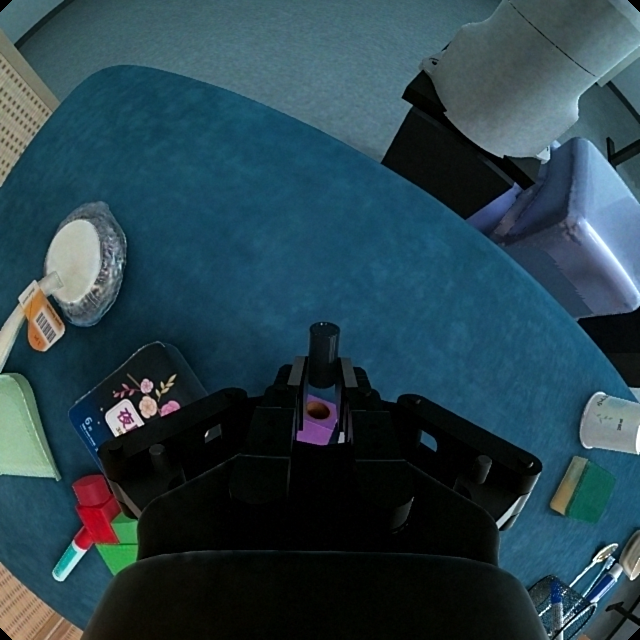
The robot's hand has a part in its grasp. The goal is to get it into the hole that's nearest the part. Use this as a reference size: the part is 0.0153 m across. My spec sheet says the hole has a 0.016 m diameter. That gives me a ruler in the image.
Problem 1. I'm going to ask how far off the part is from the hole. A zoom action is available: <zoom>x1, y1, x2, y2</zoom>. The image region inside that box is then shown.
<zoom>200, 290, 390, 480</zoom>
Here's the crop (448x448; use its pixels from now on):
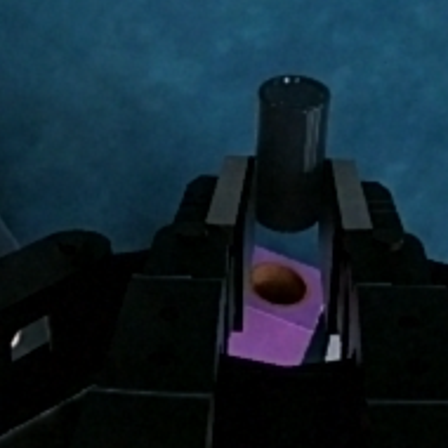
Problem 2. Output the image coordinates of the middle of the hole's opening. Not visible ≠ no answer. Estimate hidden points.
(278, 284)
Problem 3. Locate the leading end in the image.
(286, 212)
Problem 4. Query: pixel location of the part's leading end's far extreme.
(292, 192)
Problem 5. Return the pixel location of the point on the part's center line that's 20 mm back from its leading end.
(291, 138)
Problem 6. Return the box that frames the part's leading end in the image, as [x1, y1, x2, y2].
[252, 192, 320, 233]
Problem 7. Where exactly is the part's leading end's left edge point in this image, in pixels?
(253, 206)
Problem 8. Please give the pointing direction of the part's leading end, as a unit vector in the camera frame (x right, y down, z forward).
[-0.05, 0.89, 0.45]
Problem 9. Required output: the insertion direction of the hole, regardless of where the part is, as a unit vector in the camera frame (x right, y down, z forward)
[-0.25, 0.87, 0.42]
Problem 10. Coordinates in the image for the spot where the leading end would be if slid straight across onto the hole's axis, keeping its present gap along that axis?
(313, 180)
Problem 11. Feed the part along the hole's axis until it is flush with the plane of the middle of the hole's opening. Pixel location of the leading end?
(251, 319)
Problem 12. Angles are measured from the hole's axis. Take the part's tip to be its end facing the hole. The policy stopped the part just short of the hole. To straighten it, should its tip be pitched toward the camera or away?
Its tip should be pitched toward the camera.
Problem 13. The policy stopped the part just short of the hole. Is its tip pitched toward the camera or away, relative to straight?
Its tip is pitched away from the camera.
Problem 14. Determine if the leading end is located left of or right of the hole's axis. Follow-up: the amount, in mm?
3.8 mm left
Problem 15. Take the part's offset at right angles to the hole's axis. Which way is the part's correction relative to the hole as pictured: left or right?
Right
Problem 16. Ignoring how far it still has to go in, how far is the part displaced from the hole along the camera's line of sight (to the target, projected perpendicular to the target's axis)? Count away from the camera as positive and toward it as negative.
-16.4 mm
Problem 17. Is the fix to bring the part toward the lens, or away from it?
Away from the lens, 16.4 mm.
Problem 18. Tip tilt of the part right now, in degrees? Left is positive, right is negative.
-11°
